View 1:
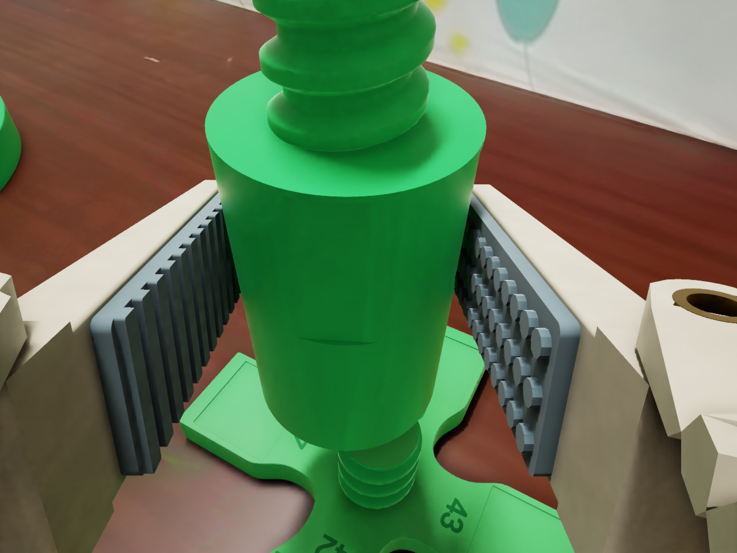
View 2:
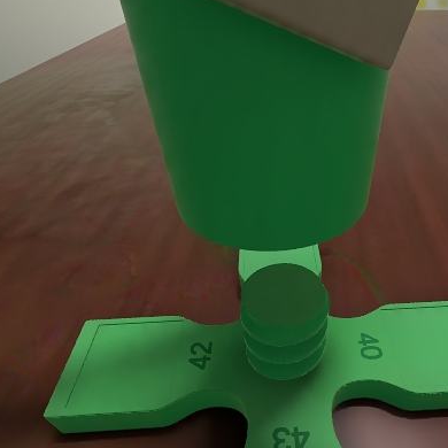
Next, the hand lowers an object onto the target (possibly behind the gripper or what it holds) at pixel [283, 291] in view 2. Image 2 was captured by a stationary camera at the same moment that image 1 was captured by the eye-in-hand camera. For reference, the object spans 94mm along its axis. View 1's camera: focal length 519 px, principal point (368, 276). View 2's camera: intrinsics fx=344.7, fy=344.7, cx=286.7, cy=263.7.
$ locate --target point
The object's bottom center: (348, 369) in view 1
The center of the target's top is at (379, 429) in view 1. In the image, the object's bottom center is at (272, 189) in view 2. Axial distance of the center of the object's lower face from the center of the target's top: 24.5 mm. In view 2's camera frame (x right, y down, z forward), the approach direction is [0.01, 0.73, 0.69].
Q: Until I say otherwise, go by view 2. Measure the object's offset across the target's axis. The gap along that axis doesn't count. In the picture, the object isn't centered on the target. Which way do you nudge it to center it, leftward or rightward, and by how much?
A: Rightward, 1.8 mm
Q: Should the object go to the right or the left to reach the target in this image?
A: The right
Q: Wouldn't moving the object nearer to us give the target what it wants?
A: Yes
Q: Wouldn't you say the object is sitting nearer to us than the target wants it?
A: No
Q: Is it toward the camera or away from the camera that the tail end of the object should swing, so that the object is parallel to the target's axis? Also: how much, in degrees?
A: toward, 0.3°
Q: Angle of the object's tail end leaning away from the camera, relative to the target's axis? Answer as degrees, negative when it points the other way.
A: 0.3
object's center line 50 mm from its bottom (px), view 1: (347, 203)
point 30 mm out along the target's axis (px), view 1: (384, 365)
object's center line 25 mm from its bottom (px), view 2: (266, 63)
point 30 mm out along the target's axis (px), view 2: (281, 188)
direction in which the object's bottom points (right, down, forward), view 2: [0.01, 0.73, 0.68]
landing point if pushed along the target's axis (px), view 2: (276, 268)
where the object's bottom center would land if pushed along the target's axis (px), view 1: (348, 420)
